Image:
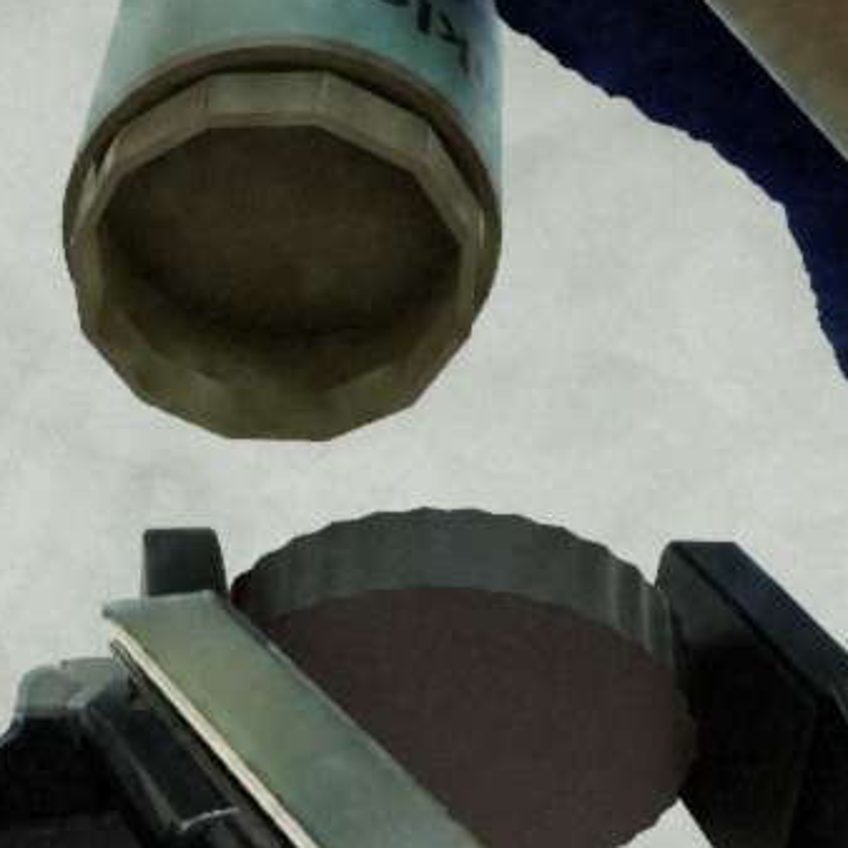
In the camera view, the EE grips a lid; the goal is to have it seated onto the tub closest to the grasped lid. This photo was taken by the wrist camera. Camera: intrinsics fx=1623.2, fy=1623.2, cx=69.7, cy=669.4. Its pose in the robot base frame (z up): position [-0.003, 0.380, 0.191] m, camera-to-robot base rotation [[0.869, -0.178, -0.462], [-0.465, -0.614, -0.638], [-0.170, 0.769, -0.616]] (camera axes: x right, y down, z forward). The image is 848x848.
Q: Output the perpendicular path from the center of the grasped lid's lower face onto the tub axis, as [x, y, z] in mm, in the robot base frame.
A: [-8.9, 30.0, 0.0]

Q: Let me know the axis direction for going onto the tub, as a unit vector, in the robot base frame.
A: [0.00, 0.00, -1.00]

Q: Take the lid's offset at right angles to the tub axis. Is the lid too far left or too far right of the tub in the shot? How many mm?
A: Right, 20.4 mm

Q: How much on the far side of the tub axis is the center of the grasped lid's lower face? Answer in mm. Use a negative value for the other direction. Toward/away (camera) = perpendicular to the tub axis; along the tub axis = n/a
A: 23.8

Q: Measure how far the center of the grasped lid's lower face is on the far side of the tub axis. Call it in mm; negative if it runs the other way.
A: 23.8
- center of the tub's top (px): (269, 293)
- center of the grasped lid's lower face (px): (437, 676)
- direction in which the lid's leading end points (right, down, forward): [0.16, -0.77, 0.62]
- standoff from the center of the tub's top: 29.8 mm
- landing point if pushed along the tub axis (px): (445, 473)
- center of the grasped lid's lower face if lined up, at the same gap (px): (239, 495)
